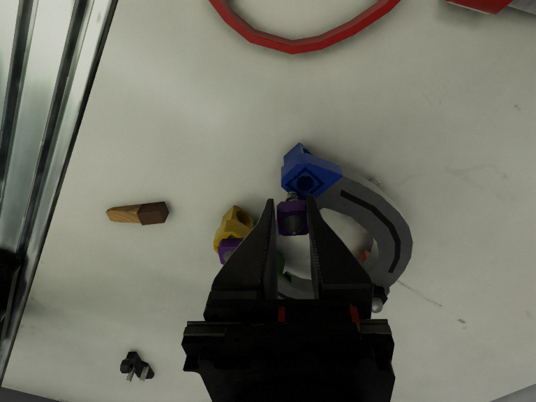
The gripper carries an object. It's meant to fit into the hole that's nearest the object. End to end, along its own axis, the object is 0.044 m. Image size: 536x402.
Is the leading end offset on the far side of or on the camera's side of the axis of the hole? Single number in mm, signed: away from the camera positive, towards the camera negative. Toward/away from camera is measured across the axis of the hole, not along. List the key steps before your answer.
Leading end at [292, 193], hole at [305, 184]
Gap along the axis ≈ 1.7 mm
Pushed straight in, it lands at [292, 191]
Its miss has a component of 5.8 px away from the camera
Scale that way ≈ 1.16 px/mm
Offset = 5.8 / 1.16 = 5.0 mm
So: +5.0
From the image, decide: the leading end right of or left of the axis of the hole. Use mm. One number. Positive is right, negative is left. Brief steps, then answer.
Leading end at [292, 193], hole at [305, 184]
Gap along the axis ≈ 1.7 mm
Pushed straight in, it lands at [292, 191]
Its miss has a component of 14.0 px left
Scale that way ≈ 1.38 px/mm
Offset = 14.0 / 1.38 = 10.1 mm
So: -10.1
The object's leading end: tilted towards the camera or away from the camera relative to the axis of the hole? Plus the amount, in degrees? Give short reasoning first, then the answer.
If it were straight, the object would be seen about 33° from end-on
It's seen about 35° from end-on
Its rear end leans 35 - 33 = 2° away from the camera, so its leading end points towards the camera
So: Towards, 2 degrees
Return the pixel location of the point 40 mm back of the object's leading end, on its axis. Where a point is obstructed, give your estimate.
[294, 230]
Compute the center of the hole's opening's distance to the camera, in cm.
21.6 cm
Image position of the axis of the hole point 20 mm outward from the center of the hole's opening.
[307, 199]
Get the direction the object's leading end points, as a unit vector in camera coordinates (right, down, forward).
[0.03, -0.60, 0.80]
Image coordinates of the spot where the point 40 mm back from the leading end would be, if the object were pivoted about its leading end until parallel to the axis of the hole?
[295, 228]
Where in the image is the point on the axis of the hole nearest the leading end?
[305, 185]
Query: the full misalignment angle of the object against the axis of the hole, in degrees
2 degrees
